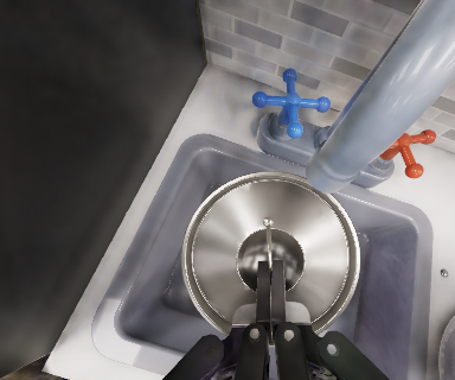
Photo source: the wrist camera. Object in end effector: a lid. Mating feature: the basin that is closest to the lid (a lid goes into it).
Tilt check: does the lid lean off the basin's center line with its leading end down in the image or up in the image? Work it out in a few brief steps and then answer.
Leading end at [270, 256]
20 mm back along its center line: [270, 268]
If it were straight, that would be at [275, 256]
The difference has a component of 11.6 px down in the image
At about 1.71 px/mm, that's 11.6 / 1.71 = 6.8 mm
Its rear end leans asin(6.8 / 20) = 20° that way, so its leading end points up in the image
Answer: Up

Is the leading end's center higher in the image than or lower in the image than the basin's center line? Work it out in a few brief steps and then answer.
Leading end at [270, 256], basin at [289, 267]
Gap along the axis ≈ 31.0 mm
Pushed straight in, it lands at [264, 257]
Its miss has a component of 10.7 px up in the image
Scale that way ≈ 1.25 px/mm
Offset = 10.7 / 1.25 = 8.6 mm
Answer: Higher

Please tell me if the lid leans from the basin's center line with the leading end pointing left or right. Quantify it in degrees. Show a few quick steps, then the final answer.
Leading end at [270, 256]
20 mm back along its center line: [270, 268]
If it were straight, that would be at [275, 256]
The difference has a component of 4.5 px left
At about 1.59 px/mm, that's 4.5 / 1.59 = 2.8 mm
Its rear end leans asin(2.8 / 20) = 8° that way, so its leading end points right
Answer: 8 degrees right

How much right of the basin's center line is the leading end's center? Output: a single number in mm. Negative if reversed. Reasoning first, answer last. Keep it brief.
Leading end at [270, 256], basin at [289, 267]
Gap along the axis ≈ 31.0 mm
Pushed straight in, it lands at [264, 257]
Its miss has a component of 24.9 px left
Scale that way ≈ 1.17 px/mm
Offset = 24.9 / 1.17 = 21.3 mm
Answer: -21.3
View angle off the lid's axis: 20 degrees
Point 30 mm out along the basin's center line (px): [299, 269]
